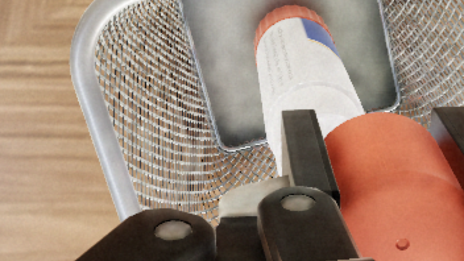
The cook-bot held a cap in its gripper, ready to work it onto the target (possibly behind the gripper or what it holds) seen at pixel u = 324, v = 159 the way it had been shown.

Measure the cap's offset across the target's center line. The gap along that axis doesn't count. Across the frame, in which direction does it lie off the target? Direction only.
right
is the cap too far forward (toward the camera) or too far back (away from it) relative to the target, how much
too far forward, 8 mm
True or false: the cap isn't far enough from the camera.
True
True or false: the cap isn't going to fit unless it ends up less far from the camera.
False
